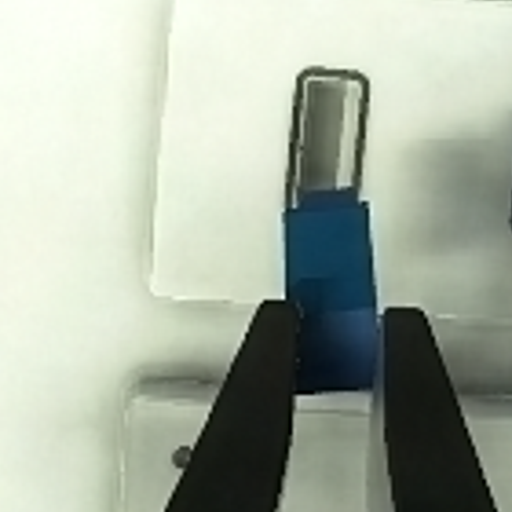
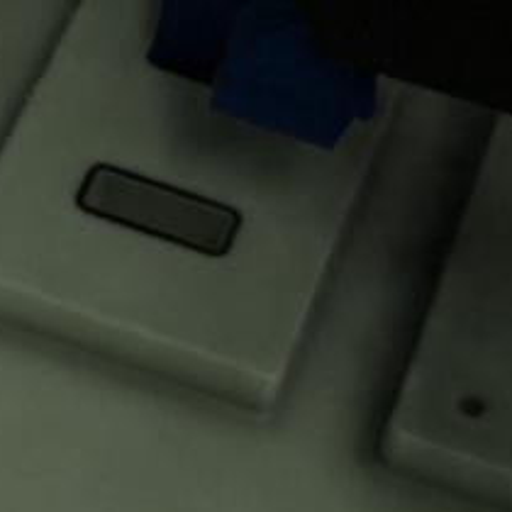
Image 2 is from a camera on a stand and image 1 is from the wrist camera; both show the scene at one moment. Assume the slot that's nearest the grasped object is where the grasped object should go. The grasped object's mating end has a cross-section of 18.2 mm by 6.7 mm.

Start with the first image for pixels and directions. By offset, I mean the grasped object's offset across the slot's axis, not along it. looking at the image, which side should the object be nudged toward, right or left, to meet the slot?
right
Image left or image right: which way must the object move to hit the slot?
Image right
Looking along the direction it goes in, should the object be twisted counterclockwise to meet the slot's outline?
No.
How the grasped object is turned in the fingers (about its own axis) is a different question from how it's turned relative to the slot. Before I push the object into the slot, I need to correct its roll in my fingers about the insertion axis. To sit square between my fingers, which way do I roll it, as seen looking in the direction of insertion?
Clockwise
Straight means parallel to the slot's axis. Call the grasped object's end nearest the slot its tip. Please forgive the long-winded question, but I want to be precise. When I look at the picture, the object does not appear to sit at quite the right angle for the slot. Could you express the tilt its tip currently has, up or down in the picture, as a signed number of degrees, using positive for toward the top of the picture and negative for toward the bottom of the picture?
+12°
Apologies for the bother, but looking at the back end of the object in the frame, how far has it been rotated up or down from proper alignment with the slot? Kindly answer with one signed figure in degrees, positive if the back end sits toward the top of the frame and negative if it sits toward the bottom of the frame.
-12°
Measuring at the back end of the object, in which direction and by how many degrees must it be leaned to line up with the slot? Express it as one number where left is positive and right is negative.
-7°
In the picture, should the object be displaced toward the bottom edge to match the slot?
No
